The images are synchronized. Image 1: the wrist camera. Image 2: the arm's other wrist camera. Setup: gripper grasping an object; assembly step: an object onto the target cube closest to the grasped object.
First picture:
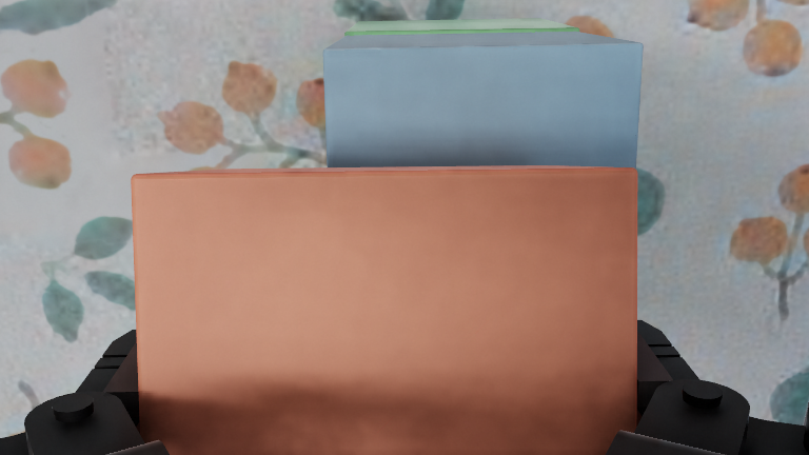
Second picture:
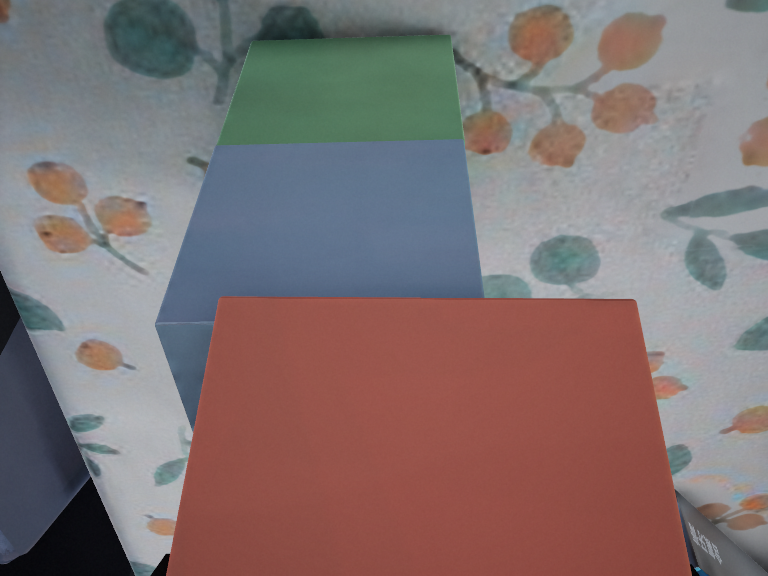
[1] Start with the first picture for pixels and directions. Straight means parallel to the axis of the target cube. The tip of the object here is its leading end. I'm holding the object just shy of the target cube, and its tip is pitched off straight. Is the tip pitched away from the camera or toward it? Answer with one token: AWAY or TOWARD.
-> AWAY
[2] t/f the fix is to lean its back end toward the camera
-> false
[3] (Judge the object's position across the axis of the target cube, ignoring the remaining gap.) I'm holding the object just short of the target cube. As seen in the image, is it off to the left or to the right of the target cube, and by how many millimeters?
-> To the left, 23.7 mm
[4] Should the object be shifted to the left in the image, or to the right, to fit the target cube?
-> It should be shifted to the right.
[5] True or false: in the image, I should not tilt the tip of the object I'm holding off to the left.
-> True
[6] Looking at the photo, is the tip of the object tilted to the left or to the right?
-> To the left.
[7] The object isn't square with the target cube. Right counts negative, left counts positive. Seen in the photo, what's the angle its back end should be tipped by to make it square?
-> 3°
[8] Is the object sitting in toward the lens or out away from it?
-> out
